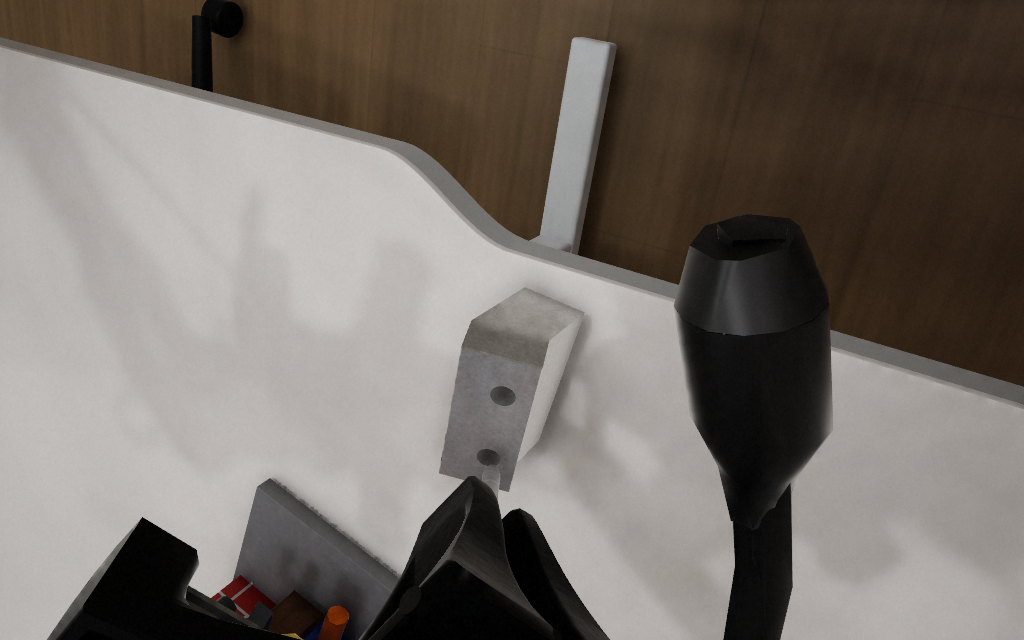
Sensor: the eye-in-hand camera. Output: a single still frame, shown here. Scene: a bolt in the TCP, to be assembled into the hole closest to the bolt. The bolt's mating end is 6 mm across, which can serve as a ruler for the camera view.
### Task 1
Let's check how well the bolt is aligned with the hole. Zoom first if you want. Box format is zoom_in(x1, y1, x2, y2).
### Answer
zoom_in(430, 420, 530, 520)
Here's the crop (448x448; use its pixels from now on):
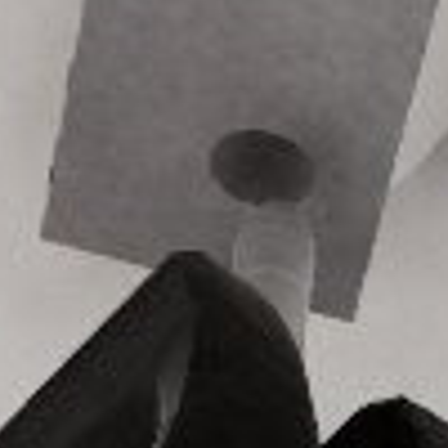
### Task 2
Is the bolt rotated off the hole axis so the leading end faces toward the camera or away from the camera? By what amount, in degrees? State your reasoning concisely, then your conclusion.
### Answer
Leading end at [280, 211]
10 mm back along its center line: [268, 299]
If it were straight, that would be at [252, 311]
The difference has a component of 14.2 px toward the camera
At about 9.04 px/mm, that's 14.2 / 9.04 = 1.6 mm
Its tail end leans asin(1.6 / 10) = 9° that way, so its leading end points away from the camera
Answer: away, 9 degrees
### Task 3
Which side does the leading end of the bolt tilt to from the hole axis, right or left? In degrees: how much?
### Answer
left, 5 degrees
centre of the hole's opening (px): [261, 169]
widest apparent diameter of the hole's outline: 109 px
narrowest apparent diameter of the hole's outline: 74 px
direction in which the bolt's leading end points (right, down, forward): [0.06, -0.48, 0.88]
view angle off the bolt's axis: 40 degrees
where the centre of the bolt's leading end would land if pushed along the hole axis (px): [289, 177]
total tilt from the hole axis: 10 degrees
